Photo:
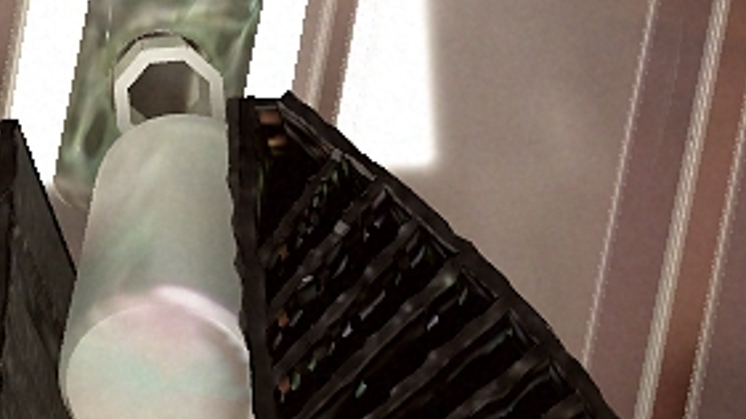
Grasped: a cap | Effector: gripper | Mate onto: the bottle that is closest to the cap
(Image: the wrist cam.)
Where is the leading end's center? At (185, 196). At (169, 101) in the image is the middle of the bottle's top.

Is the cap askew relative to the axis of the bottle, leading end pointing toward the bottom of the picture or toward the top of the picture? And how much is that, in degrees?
21° up
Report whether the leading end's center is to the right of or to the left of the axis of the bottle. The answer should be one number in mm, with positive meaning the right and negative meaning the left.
0.3
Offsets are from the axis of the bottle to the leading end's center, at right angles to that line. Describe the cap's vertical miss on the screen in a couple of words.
Too far down
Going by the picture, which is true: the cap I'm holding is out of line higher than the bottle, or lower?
lower
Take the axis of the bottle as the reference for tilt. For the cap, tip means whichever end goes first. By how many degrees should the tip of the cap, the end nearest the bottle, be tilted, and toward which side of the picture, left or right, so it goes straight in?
6° to the left
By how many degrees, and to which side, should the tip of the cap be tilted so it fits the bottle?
6° to the left
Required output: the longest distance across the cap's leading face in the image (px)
182
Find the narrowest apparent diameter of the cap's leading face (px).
159
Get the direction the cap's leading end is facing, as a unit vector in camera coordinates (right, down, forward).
[0.10, -0.39, 0.91]
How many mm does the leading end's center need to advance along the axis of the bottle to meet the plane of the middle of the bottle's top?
Unclear from nearly end-on: about 19 to 39 mm. A side view would settle it.
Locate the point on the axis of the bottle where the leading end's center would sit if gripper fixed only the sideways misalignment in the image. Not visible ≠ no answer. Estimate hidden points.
(181, 128)
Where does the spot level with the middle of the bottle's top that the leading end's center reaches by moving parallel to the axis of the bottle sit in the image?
(173, 159)
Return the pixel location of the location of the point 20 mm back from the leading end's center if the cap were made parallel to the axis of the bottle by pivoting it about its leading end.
(196, 228)
